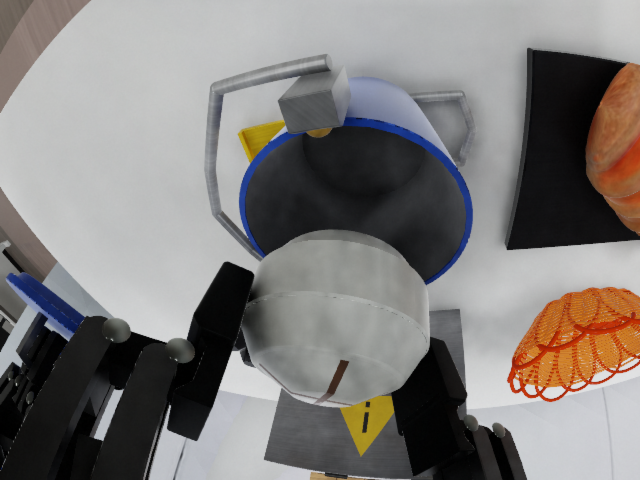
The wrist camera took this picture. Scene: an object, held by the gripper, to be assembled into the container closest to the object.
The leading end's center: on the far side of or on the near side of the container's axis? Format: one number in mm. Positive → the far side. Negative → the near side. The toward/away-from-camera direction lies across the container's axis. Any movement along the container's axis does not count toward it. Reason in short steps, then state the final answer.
Leading end at (343, 276), container at (352, 231)
Gap along the axis ≈ 9.6 mm
Pushed straight in, it lands at (347, 250)
Its miss has a component of 19.0 px to the far side
Scale that way ≈ 2.47 px/mm
Offset = 19.0 / 2.47 = 7.7 mm
Final answer: 7.7
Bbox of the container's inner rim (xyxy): [244, 126, 466, 296]
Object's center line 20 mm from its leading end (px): (332, 343)
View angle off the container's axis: 44 deg
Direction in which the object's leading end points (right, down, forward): [0.17, -0.72, 0.67]
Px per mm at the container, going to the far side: 2.6
